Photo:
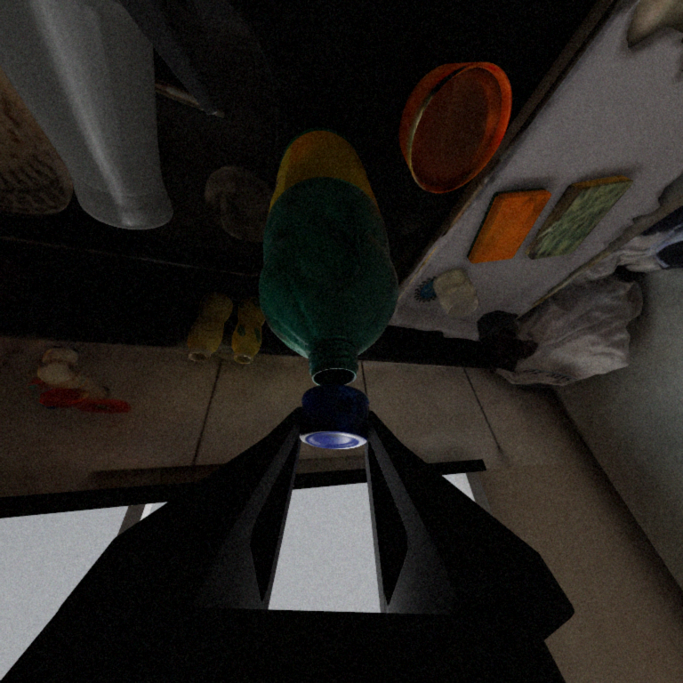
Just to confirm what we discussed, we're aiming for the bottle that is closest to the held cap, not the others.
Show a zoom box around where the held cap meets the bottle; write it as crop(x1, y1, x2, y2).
crop(250, 300, 420, 470)
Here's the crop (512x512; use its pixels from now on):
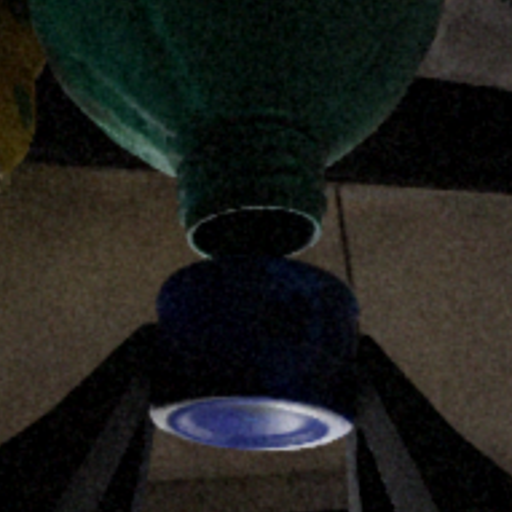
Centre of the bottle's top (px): (254, 236)
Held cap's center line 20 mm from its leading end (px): (251, 424)
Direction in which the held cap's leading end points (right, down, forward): [0.03, -0.77, 0.64]
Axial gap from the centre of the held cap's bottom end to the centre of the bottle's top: 16.1 mm
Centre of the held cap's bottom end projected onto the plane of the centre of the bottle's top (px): (253, 217)

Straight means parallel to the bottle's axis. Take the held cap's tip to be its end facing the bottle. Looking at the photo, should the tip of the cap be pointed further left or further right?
It should be pointed further left.

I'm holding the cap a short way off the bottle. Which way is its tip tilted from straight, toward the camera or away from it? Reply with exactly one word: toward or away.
away

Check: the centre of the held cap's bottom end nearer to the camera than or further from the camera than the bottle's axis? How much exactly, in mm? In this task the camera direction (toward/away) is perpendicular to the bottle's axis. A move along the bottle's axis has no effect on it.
Nearer, 8.7 mm

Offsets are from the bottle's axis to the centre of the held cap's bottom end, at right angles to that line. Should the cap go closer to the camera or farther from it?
Farther
